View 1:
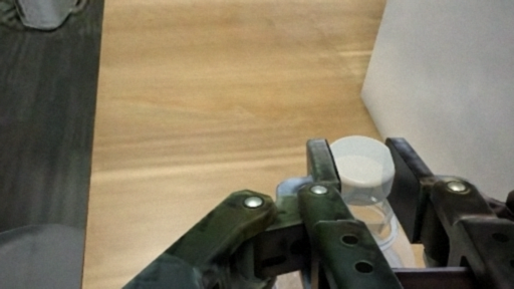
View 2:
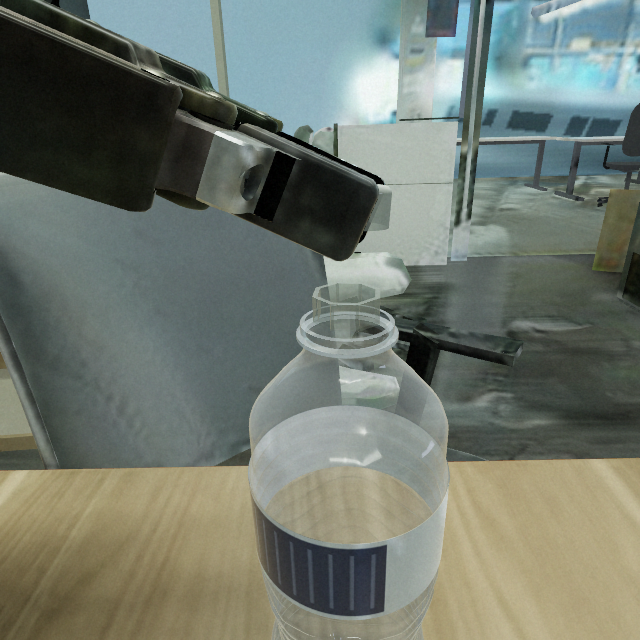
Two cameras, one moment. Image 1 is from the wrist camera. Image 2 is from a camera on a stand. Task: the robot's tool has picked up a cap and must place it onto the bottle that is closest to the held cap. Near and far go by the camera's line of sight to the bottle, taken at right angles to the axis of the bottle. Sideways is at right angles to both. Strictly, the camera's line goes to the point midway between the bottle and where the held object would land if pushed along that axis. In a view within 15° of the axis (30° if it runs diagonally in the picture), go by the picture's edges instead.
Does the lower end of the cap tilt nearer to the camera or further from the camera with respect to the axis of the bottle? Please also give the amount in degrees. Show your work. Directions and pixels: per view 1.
If it were straight, the cap would be seen about 42° from end-on
It's seen about 43° from end-on
Its back end leans 43 - 42 = 1° further from the camera, so its lower end points nearer to the camera
Answer: 1° nearer

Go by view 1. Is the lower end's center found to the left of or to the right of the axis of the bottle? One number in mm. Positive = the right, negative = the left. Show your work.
Lower end at [356, 179], bottle at [369, 203]
Gap along the axis ≈ 17.3 mm
Pushed straight on, it lands at [347, 206]
Its miss has a component of 19.7 px to the left
Scale that way ≈ 2.59 px/mm
Offset = 19.7 / 2.59 = 7.6 mm
Answer: -7.6

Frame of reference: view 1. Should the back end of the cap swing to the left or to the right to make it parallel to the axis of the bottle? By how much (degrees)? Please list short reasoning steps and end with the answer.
Lower end at [356, 179]
10 mm back along its center line: [360, 160]
If it were straight, that would be at [362, 161]
The difference has a component of 3.1 px to the left
At about 2.9 px/mm, that's 3.1 / 2.9 = 1.1 mm
Its back end leans asin(1.1 / 10) = 6° that way, so its lower end points to the right
Answer: 6° right

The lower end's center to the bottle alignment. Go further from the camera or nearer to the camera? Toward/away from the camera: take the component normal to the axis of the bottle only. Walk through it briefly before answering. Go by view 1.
View 1: lower end at [356, 179], bottle at [369, 203]
View 2: lower end at [344, 224], bottle at [346, 292]
Let g be the gap along the axis, d the offset away from view 1's camera, and s the offset to the right in view 1
s ≈ -7.6 mm
In view 1 it looks 6.6 mm out along the axis: 0.64 g + 0.77 d + 0.02 s = 6.6
In view 2 it looks 19.5 mm out along the axis: 0.94 g - 0.18 d - 0.28 s = 19.5
Solving: g = 17.4 mm, d = -5.7 mm
Answer: further

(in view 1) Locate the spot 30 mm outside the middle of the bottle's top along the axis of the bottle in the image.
[389, 153]

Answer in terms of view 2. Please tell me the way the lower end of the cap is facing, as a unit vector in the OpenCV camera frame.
[-0.05, 0.95, 0.32]

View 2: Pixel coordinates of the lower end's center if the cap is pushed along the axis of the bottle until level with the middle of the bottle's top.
[344, 282]

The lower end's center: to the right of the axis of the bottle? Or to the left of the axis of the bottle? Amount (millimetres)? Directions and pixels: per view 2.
0.6 mm left
